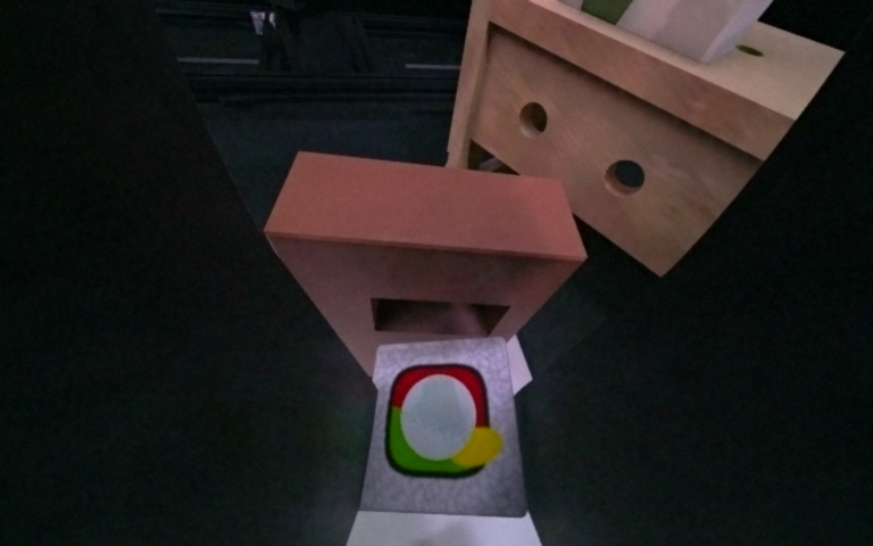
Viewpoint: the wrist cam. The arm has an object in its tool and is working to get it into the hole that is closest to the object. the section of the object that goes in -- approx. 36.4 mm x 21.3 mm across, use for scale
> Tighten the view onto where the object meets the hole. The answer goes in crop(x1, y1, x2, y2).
crop(280, 226, 600, 546)
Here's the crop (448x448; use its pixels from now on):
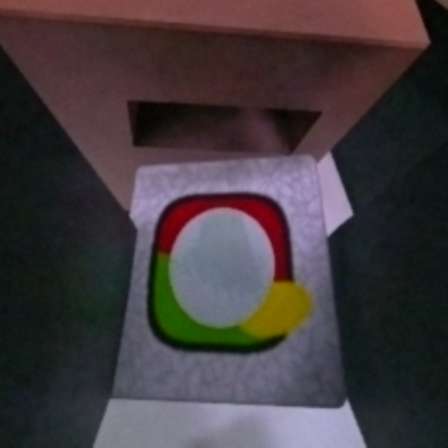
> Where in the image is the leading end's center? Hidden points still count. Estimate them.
[231, 177]
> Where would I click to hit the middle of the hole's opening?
[219, 130]
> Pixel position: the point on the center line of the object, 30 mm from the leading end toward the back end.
[233, 345]
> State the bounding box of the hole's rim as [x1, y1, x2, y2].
[126, 99, 323, 154]
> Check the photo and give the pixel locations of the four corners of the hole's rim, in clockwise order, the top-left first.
[126, 99], [323, 111], [291, 154], [132, 146]
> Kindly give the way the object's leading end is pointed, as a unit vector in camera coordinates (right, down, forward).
[0.01, -0.83, 0.56]
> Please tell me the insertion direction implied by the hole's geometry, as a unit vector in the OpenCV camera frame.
[0.00, -0.83, 0.55]
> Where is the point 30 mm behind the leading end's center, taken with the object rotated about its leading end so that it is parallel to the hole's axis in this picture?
[234, 344]
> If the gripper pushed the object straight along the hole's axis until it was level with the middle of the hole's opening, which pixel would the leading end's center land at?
[231, 143]
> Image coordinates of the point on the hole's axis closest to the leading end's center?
[219, 166]
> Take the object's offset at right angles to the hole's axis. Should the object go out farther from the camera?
No
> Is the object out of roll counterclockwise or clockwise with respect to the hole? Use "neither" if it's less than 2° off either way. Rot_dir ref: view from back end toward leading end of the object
counterclockwise
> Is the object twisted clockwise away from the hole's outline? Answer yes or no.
No
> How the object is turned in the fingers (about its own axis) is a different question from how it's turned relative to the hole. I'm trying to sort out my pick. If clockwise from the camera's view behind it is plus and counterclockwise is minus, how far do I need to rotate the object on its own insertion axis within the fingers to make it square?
13°
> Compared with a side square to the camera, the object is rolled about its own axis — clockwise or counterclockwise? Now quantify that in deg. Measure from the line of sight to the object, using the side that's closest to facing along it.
counterclockwise, 10°
